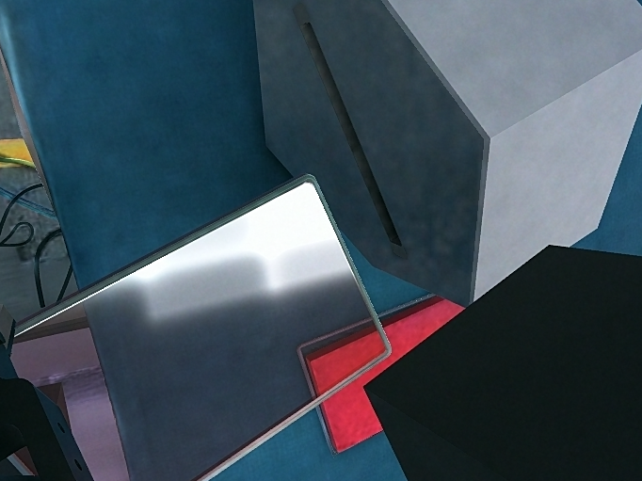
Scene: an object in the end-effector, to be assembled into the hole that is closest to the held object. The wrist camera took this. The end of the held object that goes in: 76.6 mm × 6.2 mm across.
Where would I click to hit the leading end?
(353,266)
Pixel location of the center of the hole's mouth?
(354,143)
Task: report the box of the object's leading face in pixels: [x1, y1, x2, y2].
[307, 171, 395, 350]
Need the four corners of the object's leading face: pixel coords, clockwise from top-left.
(307,171), (314,172), (395,350), (387,345)
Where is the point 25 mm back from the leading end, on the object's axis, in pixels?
(294,302)
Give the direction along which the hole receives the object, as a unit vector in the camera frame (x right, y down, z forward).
[0.84, -0.50, 0.19]
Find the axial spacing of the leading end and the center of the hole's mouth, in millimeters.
17.0
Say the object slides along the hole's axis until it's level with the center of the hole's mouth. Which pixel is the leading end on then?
(392,242)
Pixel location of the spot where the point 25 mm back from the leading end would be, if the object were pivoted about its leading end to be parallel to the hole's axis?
(294,302)
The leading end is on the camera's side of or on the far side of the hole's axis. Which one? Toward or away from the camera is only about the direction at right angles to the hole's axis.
far side
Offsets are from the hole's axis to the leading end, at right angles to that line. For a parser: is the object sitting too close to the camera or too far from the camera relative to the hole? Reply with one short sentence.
It is too far from the camera.
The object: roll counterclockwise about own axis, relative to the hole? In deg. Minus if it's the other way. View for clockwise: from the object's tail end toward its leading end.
0
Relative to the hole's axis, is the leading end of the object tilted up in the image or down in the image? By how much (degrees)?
0°
